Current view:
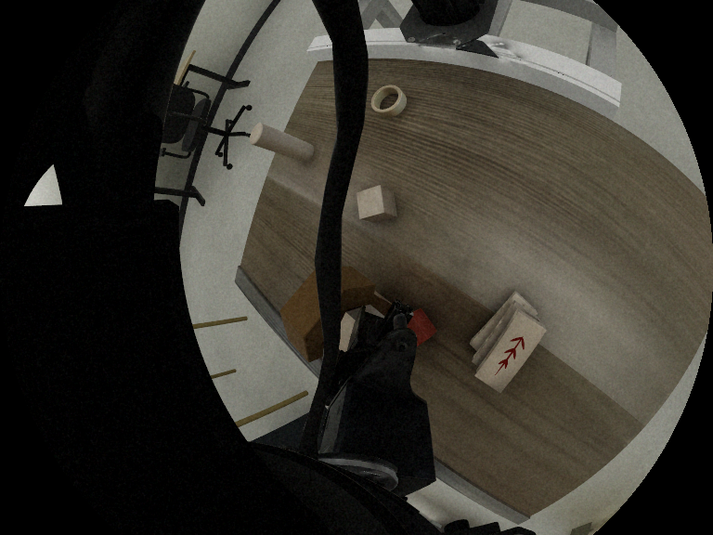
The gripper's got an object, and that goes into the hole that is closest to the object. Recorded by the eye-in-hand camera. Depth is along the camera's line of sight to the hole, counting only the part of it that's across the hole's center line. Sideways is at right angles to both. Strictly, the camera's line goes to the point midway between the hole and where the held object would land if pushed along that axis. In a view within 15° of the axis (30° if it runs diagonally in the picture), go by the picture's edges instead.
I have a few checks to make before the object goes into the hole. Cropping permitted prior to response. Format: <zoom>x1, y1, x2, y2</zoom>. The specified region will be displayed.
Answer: <zoom>280, 270, 380, 370</zoom>
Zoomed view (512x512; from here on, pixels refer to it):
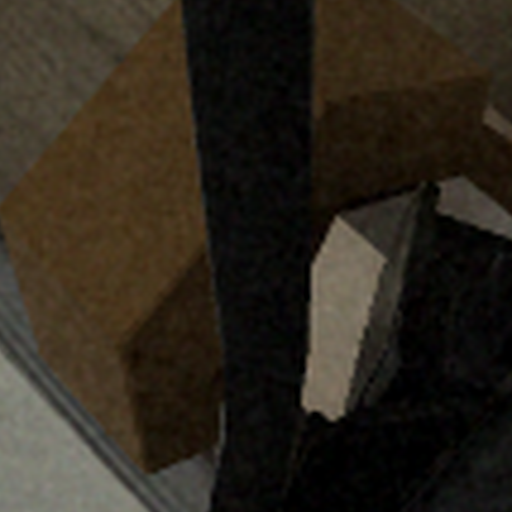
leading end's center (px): (364,270)
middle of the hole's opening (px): (320,281)
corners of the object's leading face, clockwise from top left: (336,214), (462,173), (387,315), (262,368)
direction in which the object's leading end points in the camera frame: [-0.69, -0.53, 0.49]
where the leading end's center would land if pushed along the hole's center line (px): (341,249)
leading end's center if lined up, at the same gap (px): (343,302)
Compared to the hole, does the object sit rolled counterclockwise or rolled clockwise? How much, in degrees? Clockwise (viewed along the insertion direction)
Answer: 3 degrees counterclockwise
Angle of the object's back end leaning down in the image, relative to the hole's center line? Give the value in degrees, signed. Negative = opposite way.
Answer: +1
